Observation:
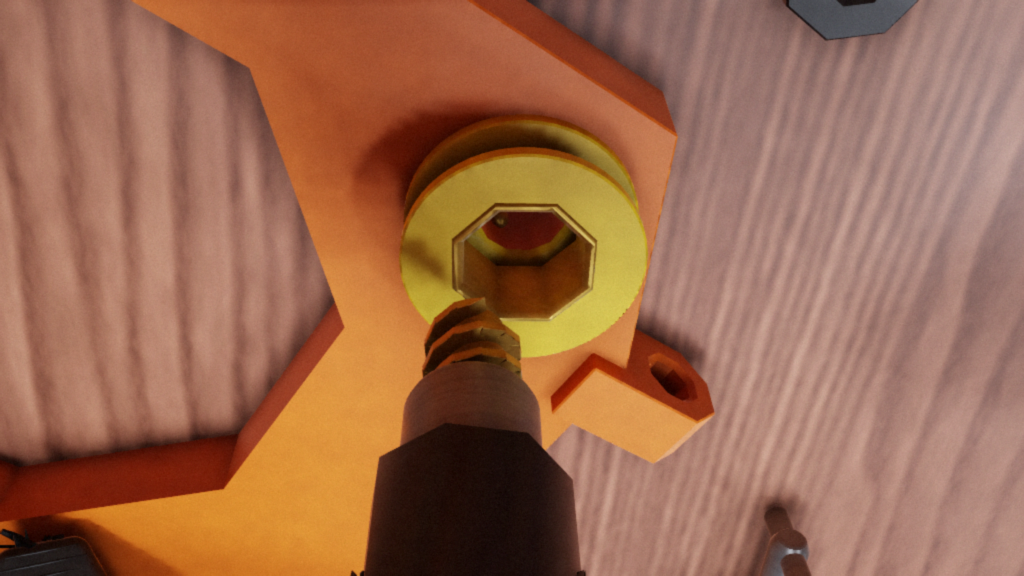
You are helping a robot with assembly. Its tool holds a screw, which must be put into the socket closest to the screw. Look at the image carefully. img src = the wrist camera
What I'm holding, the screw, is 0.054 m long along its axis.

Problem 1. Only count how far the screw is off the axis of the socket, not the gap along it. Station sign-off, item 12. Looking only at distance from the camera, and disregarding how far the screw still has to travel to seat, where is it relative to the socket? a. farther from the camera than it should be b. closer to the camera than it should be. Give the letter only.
a
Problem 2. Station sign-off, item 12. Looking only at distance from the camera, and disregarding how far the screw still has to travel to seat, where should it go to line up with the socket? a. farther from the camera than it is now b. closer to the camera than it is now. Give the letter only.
b
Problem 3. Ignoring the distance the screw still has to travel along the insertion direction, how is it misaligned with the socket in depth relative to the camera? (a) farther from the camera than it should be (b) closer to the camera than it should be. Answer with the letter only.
a
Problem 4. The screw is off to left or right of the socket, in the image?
Left
